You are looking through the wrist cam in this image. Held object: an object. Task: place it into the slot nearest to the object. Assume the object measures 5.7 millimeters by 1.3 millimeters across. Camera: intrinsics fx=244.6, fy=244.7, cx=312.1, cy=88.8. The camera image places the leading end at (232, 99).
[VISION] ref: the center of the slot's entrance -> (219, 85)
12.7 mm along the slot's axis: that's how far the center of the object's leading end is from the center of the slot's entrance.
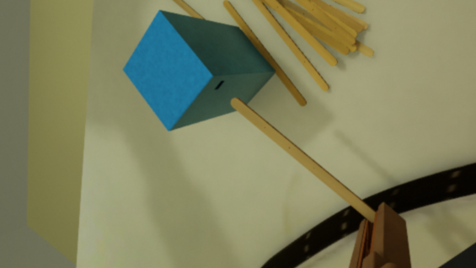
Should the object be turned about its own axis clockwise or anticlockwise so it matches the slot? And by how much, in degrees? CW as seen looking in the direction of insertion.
Hard to tell from this view: probably between 30 deg clockwise and 13 deg anticlockwise. A closer look or another angle would help.
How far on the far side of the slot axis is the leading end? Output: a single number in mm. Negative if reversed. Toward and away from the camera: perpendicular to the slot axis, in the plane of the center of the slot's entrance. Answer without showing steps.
-4.2
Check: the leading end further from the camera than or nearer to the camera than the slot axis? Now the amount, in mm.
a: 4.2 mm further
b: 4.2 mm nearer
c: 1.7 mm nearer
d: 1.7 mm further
b
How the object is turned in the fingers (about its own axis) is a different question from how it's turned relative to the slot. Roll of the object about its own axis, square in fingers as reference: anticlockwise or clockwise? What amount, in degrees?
Hard to tell from this view: somewhere between 37 deg clockwise and 6 deg anticlockwise. A closer look or another angle would help.
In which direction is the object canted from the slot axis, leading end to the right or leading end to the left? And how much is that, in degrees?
left, 10 deg
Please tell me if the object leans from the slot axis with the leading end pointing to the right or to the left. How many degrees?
left, 10 deg
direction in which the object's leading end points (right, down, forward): [-0.78, -0.62, 0.10]
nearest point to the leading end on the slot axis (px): (233, 101)
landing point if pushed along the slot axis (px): (218, 82)
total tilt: 10 deg
